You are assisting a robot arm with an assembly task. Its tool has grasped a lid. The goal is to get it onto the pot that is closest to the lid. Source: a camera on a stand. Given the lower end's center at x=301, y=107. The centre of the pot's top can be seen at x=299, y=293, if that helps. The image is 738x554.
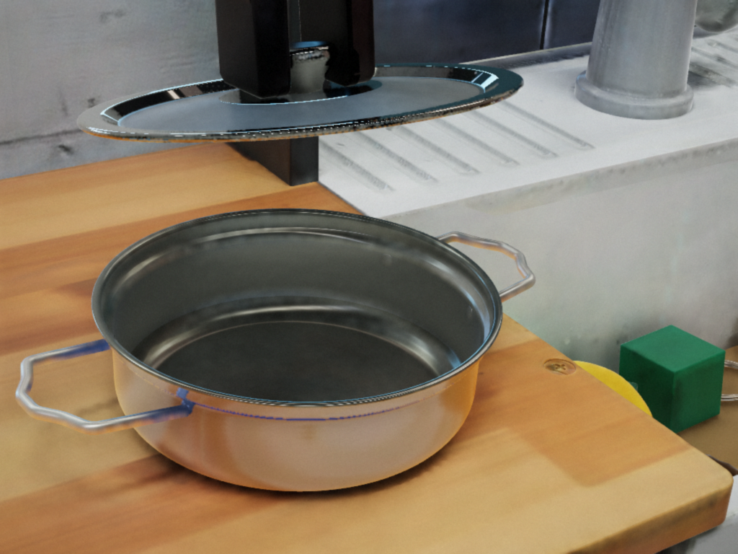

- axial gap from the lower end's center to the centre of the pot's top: 50.3 mm

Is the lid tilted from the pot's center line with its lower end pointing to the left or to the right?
right

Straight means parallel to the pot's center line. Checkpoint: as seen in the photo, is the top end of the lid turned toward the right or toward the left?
left
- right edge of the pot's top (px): x=502, y=300

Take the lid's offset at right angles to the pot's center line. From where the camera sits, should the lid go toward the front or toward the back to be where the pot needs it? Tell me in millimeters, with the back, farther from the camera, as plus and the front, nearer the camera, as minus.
+5.8 mm

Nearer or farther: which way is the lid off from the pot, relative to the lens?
Nearer

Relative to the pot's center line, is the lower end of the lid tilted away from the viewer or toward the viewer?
toward

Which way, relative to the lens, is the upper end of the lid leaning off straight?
Away from the lens
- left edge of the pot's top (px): x=91, y=286
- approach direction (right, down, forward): [-0.05, 0.89, 0.46]
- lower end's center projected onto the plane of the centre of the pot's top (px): x=295, y=304
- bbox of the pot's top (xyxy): [90, 207, 503, 404]
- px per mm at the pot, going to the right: 4.1
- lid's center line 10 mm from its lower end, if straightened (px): x=303, y=64

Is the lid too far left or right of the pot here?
left

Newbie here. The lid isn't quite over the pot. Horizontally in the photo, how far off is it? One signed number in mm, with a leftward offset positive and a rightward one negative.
+0.8 mm
